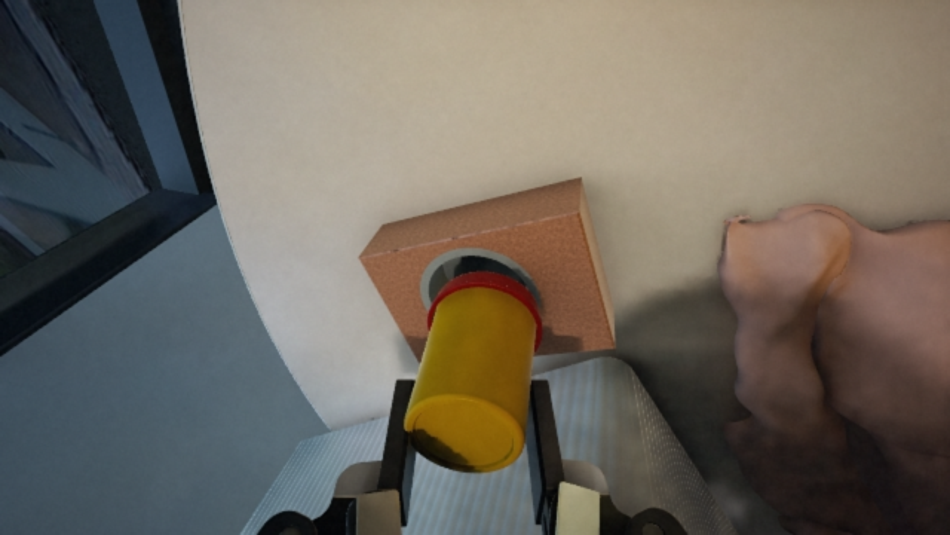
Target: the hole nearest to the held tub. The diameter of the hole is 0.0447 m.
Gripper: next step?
Swing the held tub's rear end 3° left and 3° farther from the camera, pivoting on its leading end. Shift the held tub 5 mm left and 5 mm farther from the camera. Then slide it straight in.
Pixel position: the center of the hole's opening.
[478, 299]
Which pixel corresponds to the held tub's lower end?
[486, 314]
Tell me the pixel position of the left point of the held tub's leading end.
[435, 300]
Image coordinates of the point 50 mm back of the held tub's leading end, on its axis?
[466, 419]
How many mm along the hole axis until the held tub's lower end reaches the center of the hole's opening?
13 mm
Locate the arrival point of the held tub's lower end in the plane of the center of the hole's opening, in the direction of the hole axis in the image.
[492, 293]
